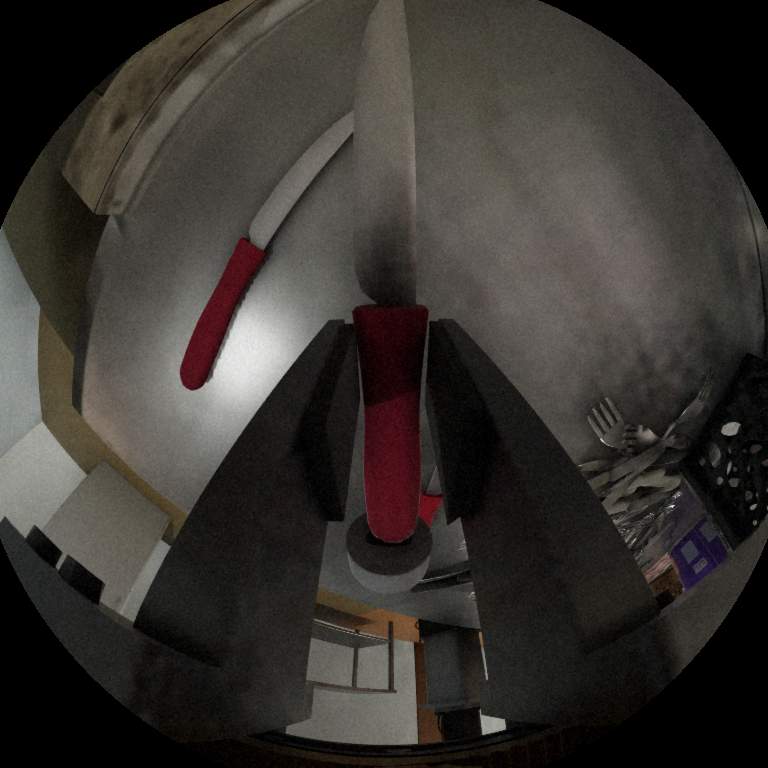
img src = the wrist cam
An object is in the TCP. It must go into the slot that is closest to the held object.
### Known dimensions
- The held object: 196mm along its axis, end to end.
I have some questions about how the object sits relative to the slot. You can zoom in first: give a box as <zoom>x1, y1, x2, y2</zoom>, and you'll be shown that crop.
<zoom>310, 380, 500, 570</zoom>
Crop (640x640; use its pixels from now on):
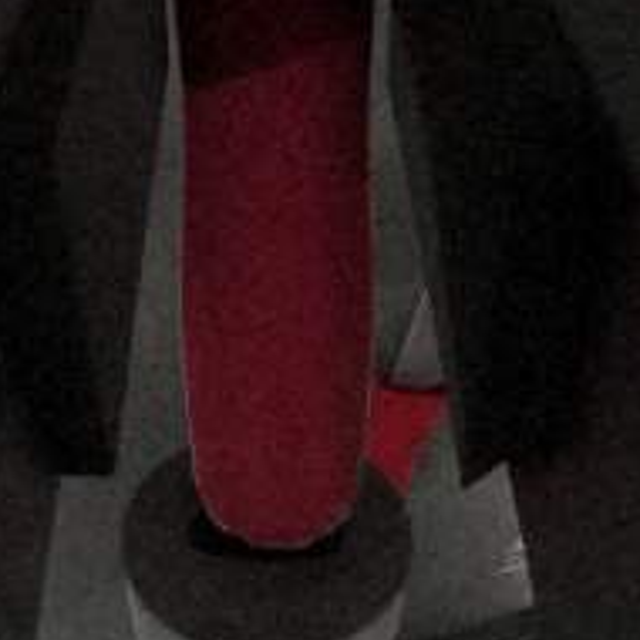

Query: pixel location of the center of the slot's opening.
(266, 533)

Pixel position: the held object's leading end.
(278, 532)

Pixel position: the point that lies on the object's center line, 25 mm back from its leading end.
(278, 428)

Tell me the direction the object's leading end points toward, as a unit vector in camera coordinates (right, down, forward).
[0.02, 0.87, 0.50]

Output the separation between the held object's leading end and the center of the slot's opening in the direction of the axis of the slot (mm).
4.3

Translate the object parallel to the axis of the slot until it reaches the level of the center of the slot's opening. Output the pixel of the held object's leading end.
(277, 549)

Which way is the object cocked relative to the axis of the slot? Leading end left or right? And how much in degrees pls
0°

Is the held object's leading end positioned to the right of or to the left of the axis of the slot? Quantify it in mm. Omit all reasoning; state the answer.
1.5 mm right

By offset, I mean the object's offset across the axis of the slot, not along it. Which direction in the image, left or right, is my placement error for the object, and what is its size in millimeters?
Right, 1.5 mm

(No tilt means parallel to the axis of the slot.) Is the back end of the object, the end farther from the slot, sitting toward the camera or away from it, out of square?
Toward the camera

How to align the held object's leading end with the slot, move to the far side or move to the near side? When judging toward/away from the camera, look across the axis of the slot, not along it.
Far side
